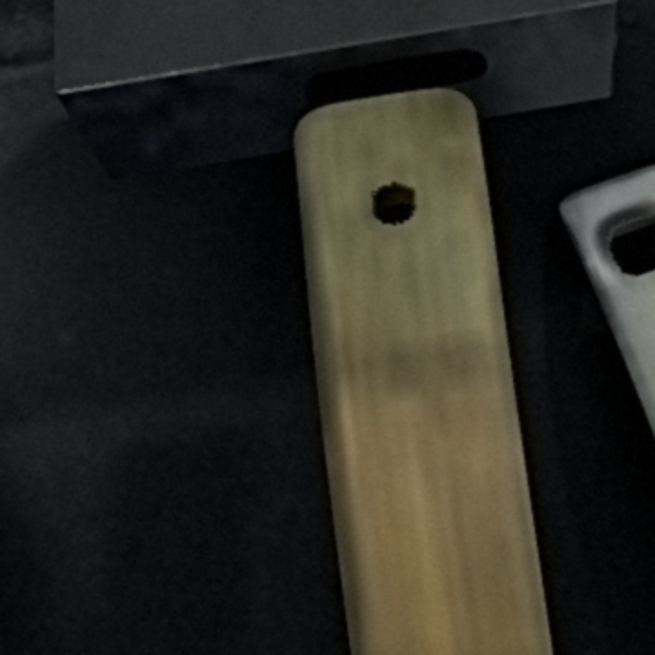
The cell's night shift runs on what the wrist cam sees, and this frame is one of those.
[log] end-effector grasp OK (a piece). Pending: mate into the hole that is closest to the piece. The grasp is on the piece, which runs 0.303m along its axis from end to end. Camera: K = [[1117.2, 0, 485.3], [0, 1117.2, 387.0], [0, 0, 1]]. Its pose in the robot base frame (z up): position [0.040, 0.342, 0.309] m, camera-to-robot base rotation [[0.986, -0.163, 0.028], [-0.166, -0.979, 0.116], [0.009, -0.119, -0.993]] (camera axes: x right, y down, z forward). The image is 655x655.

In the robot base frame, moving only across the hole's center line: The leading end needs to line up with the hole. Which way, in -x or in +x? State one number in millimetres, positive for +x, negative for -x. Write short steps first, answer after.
Move right ≈ 2.4 mm, along [1.00, -0.01, -0.02]
Move away from the camera ≈ 2.5 mm, along [-0.02, -0.30, -0.95]
x: 2.4 × 1.0 + 2.5 × -0.02 = 2.4 mm
=> 2.4
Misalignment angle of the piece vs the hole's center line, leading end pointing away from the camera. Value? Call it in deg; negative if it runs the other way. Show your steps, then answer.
Leading end at (382, 106)
50 mm back along its center line: (428, 432)
If it were straight, that would be at (431, 422)
The difference has a component of 9.8 px away from the camera
At about 3.03 px/mm, that's 9.8 / 3.03 = 3.2 mm
Its rear end leans asin(3.2 / 50) = 4° that way, so its leading end points toward the camera
=> -4
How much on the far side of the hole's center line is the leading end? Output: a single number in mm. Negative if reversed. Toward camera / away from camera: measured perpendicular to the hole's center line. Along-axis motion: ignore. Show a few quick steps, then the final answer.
Leading end at (382, 106), hole at (394, 77)
Gap along the axis ≈ 7.0 mm
Pushed straight in, it lands at (376, 68)
Its miss has a component of 11.4 px toward the camera
Scale that way ≈ 4.58 px/mm
Offset = 11.4 / 4.58 = 2.5 mm
=> -2.5
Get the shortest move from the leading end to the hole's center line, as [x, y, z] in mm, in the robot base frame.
[2.3, -0.8, -2.4]
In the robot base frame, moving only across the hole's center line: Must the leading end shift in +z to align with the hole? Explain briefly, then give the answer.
Move right ≈ 2.4 mm, along [1.00, -0.01, -0.02]
Move away from the camera ≈ 2.5 mm, along [-0.02, -0.30, -0.95]
z: 2.4 × -0.02 + 2.5 × -0.95 = -2.4 mm
=> no
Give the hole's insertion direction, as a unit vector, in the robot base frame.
[0.00, 0.95, -0.30]
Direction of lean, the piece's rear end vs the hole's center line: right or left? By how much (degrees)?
left, 1°
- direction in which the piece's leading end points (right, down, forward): [-0.15, -0.92, 0.35]
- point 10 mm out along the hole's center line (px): (403, 131)
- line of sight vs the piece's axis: 55°
